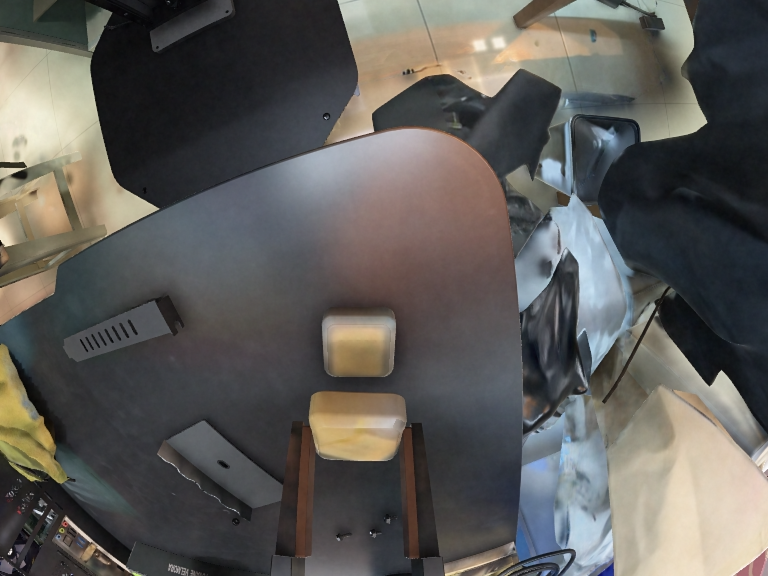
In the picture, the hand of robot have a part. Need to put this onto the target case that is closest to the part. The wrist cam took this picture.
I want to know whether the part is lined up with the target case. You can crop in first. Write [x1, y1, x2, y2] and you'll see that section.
[250, 270, 450, 470]
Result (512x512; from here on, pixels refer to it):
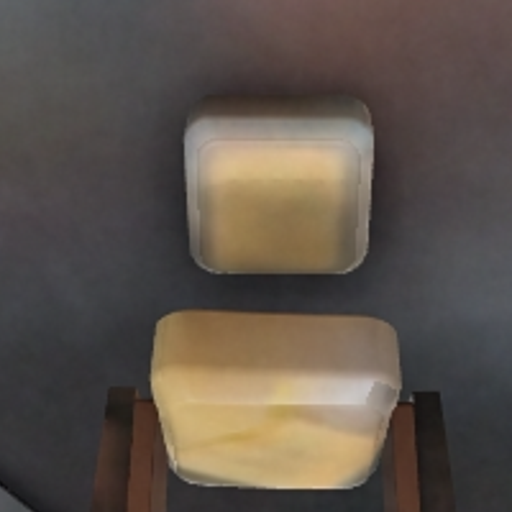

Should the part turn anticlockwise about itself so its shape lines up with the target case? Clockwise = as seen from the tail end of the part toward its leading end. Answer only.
Yes

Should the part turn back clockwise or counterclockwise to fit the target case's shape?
counterclockwise

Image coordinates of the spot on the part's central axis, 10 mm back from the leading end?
[273, 430]

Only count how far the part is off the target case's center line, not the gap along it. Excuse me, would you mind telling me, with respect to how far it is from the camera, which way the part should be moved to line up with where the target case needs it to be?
Nearer the camera

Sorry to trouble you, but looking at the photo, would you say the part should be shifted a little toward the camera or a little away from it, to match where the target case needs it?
toward

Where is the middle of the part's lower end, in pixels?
[274, 372]

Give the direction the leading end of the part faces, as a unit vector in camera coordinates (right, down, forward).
[-0.04, -0.62, 0.78]

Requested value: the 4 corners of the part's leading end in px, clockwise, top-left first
[153, 303], [401, 311], [373, 423], [170, 417]

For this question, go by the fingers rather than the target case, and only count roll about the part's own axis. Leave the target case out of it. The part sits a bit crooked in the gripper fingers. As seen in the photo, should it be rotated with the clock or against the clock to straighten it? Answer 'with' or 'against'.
against

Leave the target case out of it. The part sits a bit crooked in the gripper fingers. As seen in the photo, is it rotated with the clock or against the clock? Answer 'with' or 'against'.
with

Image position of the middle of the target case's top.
[278, 210]

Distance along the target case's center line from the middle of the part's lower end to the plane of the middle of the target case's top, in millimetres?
35.0 mm

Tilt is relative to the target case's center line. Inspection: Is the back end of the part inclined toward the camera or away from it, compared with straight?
The back end is inclined 16° away from the camera.

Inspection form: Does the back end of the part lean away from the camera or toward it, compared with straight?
The back end leans 16° away from the camera.
